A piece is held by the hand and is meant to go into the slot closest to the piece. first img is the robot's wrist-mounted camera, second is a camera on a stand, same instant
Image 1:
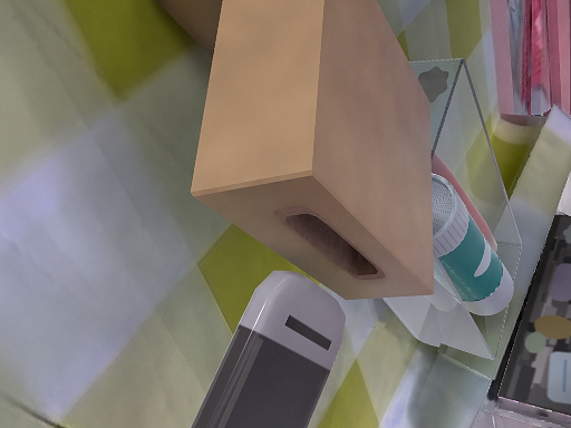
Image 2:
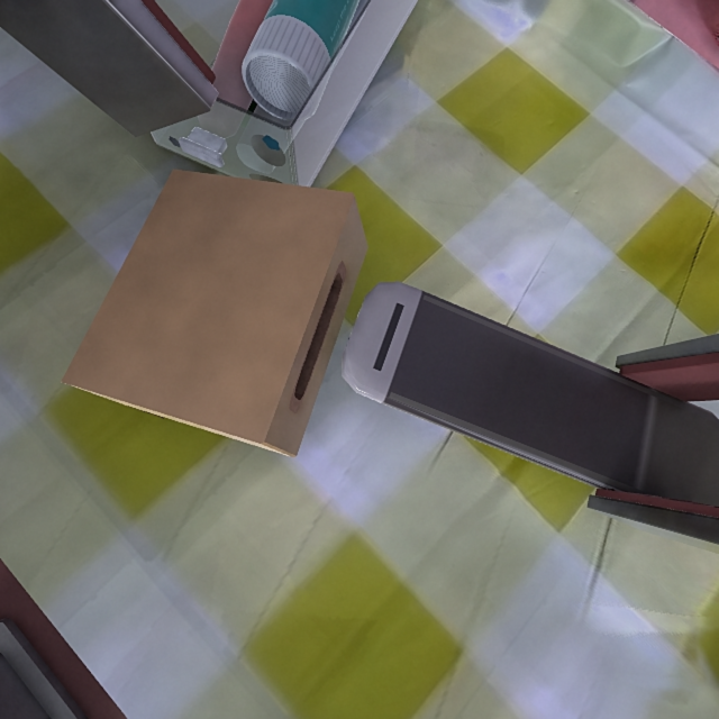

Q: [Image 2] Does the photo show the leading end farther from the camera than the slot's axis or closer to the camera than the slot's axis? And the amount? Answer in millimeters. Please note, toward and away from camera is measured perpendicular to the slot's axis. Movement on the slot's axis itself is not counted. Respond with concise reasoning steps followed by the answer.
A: Image 2: leading end at (353, 325), slot at (319, 334)
Image 1: leading end at (316, 287), slot at (336, 248)
Let g be the gap along the axis, d the offset away from image 2's camera, and s the offset downward in image 2
s ≈ -4.2 mm
In image 2 it looks 8.4 mm out along the axis: 0.94 g + 0.35 d + 0.01 s = 8.4
In image 1 it looks -3.7 mm across the axis (right is positive): -0.7 d - 0.71 s = -3.7
Solving: g = 5.4 mm, d = 9.5 mm
So: 9.5 mm farther
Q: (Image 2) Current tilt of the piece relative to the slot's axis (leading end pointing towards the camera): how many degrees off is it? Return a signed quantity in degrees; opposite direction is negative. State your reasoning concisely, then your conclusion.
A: If it were straight, the piece would be seen about 73° from end-on
It's seen about 92° from end-on
Its back end leans 92 - 73 = 19° farther from the camera, so its leading end points closer to the camera
So: 19
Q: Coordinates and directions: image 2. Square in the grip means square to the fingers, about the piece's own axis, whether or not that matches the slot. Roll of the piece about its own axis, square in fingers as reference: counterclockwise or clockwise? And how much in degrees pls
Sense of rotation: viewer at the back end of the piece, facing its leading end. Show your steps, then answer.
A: Across its leading end, its midline runs from (337, 368) to (369, 285)
Square in the fingers, that would run from (337, 368) to (369, 285)
So it's rolled about 0°
So: 0 deg
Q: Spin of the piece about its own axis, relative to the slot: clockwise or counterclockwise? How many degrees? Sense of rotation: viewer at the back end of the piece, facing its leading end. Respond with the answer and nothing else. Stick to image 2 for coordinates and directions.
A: 1 deg counterclockwise
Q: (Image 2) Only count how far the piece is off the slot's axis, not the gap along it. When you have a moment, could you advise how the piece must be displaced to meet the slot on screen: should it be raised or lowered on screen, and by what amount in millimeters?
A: Lowered, 4.2 mm
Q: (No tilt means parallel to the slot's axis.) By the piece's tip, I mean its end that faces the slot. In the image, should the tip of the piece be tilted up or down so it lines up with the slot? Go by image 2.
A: down
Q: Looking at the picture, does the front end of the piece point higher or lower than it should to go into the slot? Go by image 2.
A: higher
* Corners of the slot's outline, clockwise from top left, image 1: (278, 217), (313, 212), (383, 273), (353, 276)
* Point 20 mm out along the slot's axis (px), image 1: (331, 349)
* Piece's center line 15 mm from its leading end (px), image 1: (287, 353)
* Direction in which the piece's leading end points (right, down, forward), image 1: [0.41, -0.88, 0.24]
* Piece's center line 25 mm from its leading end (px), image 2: (438, 360)
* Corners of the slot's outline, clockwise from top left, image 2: (337, 268), (343, 282), (301, 402), (292, 394)
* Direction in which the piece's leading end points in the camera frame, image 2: [-0.93, -0.37, -0.08]
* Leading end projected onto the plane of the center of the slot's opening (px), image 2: (335, 321)
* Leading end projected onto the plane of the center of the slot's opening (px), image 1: (318, 263)
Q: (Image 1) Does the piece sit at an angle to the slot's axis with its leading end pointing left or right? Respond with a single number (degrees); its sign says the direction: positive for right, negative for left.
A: 20
